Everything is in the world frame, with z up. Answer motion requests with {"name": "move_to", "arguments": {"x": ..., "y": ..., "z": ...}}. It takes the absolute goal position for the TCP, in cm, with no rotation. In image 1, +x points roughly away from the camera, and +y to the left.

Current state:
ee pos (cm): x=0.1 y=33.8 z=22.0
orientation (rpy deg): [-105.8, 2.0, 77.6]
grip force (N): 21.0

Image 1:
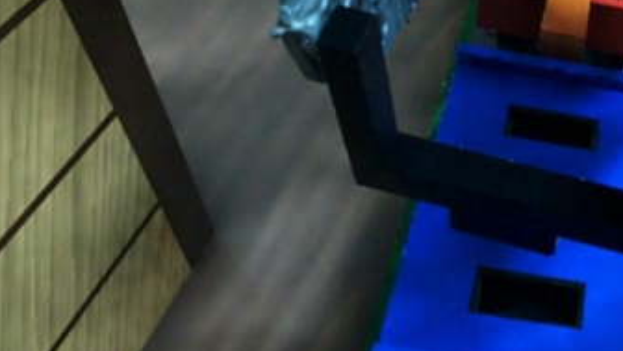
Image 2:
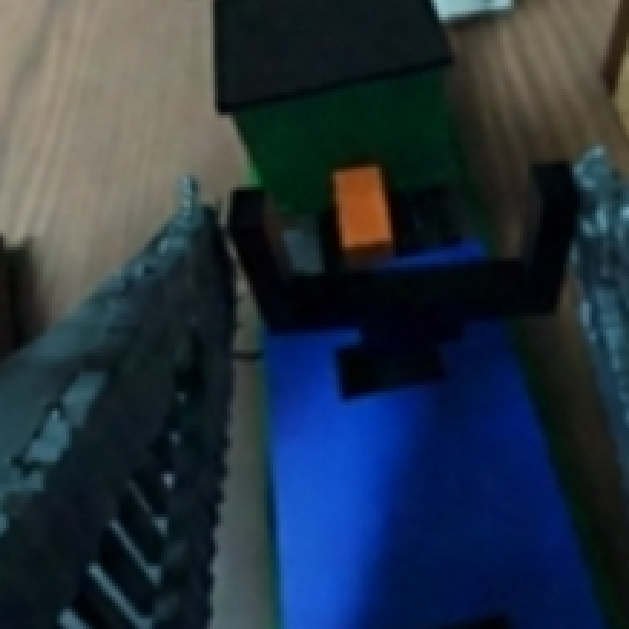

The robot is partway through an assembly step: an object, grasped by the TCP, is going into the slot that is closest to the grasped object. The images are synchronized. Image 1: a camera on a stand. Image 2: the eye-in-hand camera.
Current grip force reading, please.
21.0 N

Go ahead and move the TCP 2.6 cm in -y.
{"name": "move_to", "arguments": {"x": 0.1, "y": 31.2, "z": 22.0}}

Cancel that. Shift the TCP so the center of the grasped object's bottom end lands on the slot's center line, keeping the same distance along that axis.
{"name": "move_to", "arguments": {"x": -0.1, "y": 33.2, "z": 22.0}}
